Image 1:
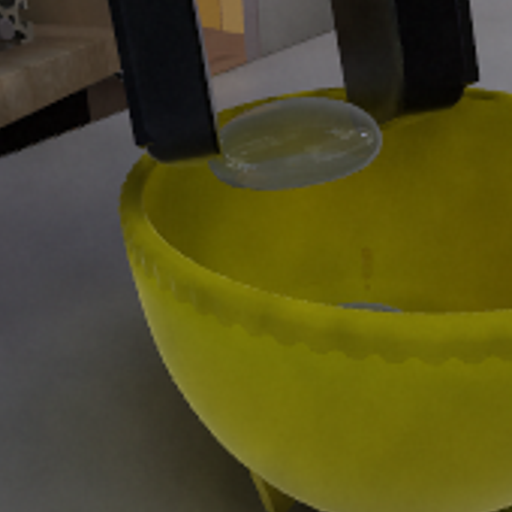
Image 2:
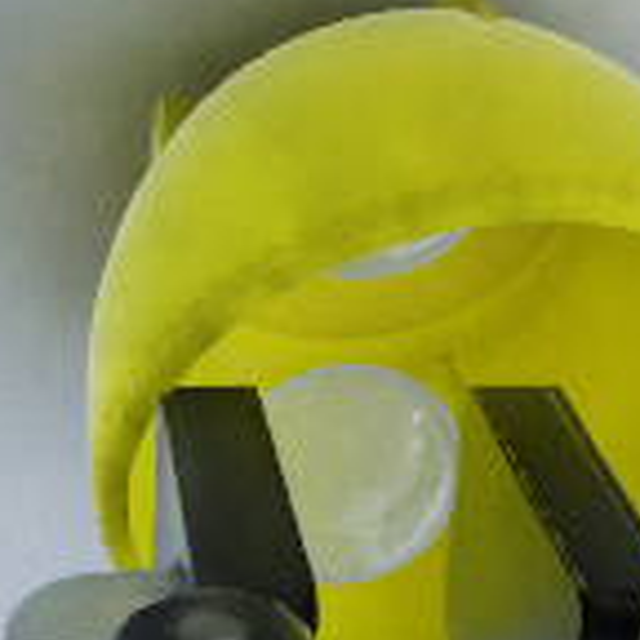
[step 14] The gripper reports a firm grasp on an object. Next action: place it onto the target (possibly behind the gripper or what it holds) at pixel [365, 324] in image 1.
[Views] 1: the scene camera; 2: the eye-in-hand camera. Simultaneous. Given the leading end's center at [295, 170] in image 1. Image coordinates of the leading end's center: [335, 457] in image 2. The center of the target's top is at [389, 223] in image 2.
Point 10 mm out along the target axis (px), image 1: [367, 260]
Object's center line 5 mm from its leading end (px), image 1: [289, 125]
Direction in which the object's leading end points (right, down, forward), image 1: [0.15, 0.93, 0.33]
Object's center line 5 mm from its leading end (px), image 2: [345, 496]
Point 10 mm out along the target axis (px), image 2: [414, 306]
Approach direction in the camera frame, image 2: [-0.09, -0.78, 0.61]
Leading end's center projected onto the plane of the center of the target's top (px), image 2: [283, 248]
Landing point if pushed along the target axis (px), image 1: [300, 342]
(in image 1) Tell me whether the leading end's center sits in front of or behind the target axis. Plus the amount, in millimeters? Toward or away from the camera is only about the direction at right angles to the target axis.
In front, 3.9 mm
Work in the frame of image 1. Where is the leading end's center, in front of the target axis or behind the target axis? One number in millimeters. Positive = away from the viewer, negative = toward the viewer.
-3.9
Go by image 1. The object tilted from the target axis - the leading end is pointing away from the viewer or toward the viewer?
Toward
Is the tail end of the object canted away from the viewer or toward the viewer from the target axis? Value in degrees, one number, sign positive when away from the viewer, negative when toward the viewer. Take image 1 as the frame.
10.1
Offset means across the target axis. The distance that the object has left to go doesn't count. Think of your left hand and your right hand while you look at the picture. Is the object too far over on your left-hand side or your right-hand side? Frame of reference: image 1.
It's too far over on the left-hand side.
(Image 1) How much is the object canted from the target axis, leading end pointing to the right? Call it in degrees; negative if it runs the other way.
5.9
